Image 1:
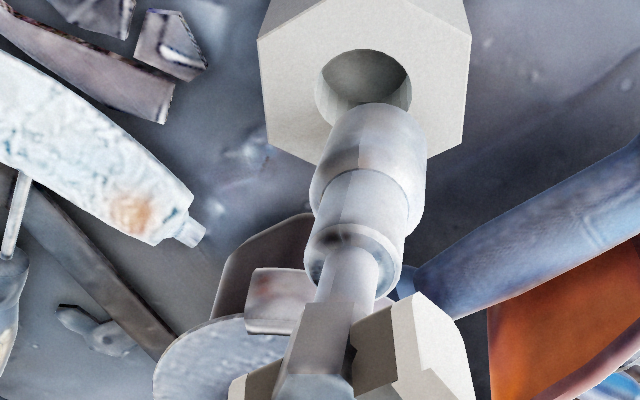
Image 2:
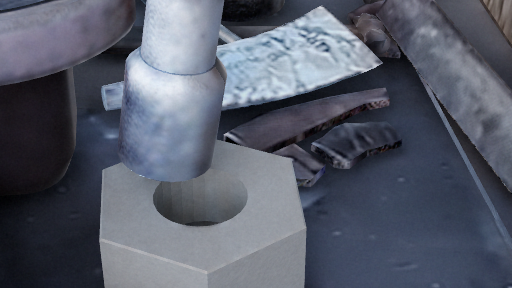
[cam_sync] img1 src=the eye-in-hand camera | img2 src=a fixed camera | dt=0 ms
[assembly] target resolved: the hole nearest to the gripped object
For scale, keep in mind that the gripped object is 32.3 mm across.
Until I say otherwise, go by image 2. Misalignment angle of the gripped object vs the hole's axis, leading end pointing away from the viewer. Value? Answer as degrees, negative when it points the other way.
-1
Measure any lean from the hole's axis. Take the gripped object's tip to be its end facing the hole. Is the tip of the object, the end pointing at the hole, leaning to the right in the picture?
No
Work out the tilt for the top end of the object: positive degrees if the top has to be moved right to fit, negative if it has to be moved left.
-9°
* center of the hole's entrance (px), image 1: [363, 94]
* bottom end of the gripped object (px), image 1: [377, 148]
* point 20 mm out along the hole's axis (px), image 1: [361, 124]
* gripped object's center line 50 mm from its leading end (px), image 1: [359, 230]
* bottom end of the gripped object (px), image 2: [165, 155]
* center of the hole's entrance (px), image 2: [200, 196]
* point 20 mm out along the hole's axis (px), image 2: [198, 149]
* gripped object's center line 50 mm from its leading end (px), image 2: [182, 23]
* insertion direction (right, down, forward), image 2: [0.00, 0.82, 0.57]
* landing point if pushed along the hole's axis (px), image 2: [167, 196]
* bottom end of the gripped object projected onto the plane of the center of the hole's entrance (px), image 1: [377, 120]
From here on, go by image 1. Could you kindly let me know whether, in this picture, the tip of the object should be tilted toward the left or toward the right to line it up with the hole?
The tip should be tilted toward the left.
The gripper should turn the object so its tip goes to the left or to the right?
So the tip goes to the left.
